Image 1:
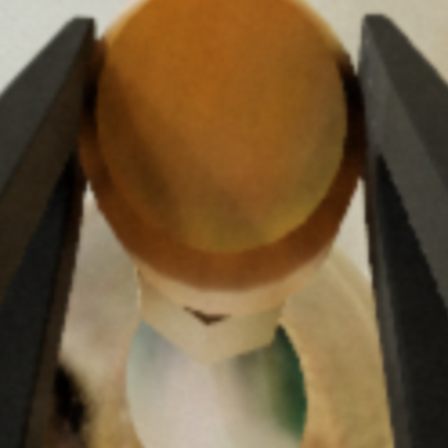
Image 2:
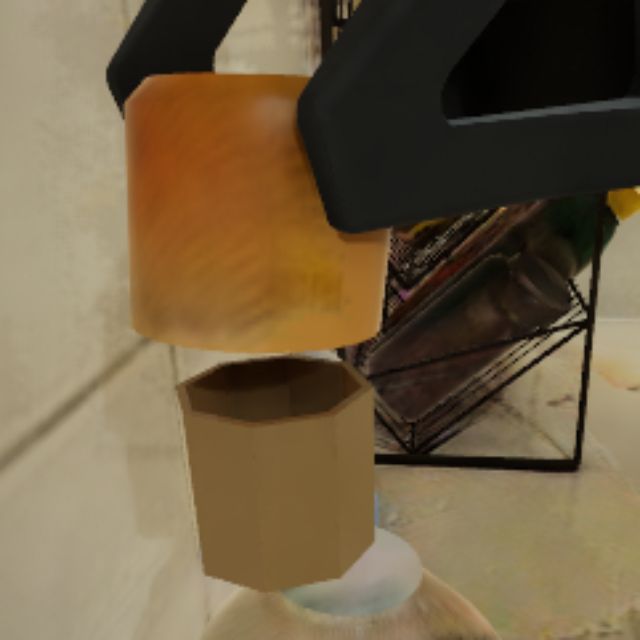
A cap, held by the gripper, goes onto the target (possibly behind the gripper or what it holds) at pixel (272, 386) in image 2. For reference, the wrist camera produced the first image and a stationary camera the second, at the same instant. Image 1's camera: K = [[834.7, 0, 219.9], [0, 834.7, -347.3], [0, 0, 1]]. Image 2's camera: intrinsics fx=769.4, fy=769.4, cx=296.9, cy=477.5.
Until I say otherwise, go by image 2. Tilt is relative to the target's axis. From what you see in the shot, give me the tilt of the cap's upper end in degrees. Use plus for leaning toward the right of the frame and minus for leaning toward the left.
5°

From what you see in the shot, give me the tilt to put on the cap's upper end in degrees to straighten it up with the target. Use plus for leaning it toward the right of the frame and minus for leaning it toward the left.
-5°

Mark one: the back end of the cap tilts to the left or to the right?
right

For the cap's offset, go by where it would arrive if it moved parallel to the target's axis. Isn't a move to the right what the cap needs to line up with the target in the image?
Yes

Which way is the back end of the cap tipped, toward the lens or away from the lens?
Away from the lens

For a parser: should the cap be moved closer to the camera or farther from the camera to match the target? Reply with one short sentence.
It should be moved farther from the camera.

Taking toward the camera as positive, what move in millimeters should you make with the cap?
-0.9 mm

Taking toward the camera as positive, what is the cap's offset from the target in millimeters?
0.9 mm
